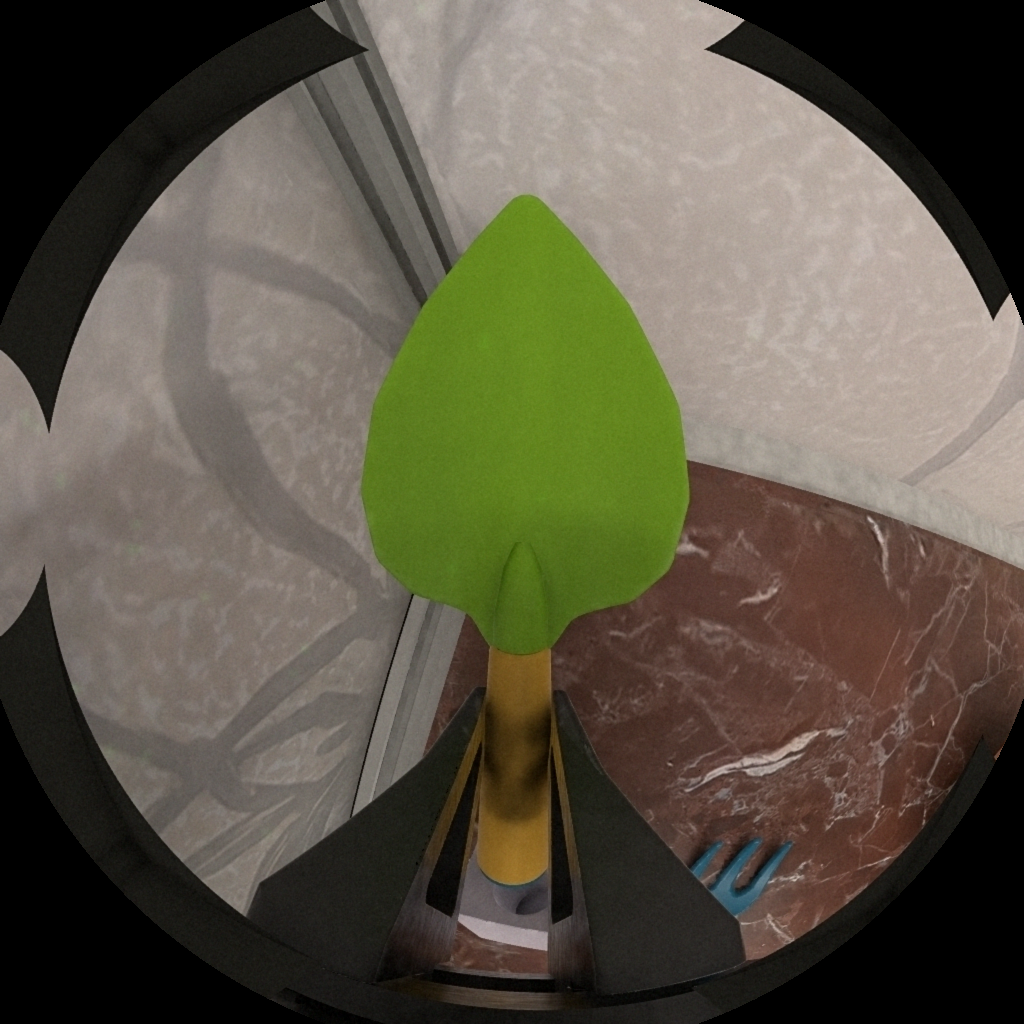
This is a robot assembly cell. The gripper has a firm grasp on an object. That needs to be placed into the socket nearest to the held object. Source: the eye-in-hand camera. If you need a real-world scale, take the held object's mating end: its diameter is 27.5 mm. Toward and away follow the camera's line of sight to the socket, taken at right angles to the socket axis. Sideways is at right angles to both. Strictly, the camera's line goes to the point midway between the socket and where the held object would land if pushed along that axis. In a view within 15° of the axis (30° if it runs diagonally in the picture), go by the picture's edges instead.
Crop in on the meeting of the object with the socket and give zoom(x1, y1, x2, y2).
zoom(260, 630, 580, 950)
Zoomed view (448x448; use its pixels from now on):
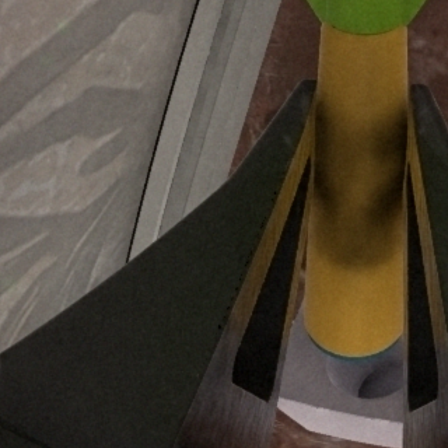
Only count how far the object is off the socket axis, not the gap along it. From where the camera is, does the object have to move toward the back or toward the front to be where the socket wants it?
front
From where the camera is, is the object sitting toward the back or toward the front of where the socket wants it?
back
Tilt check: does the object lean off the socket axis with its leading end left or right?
Left
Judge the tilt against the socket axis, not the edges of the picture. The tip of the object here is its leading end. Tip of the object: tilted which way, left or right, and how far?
15° to the left
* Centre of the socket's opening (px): (372, 360)
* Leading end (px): (354, 325)
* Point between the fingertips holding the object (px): (363, 100)
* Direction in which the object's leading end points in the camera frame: [-0.01, 0.99, 0.13]
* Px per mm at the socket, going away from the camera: 2.7
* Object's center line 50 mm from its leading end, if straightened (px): (298, 233)
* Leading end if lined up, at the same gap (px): (354, 334)
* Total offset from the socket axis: 3.4 mm
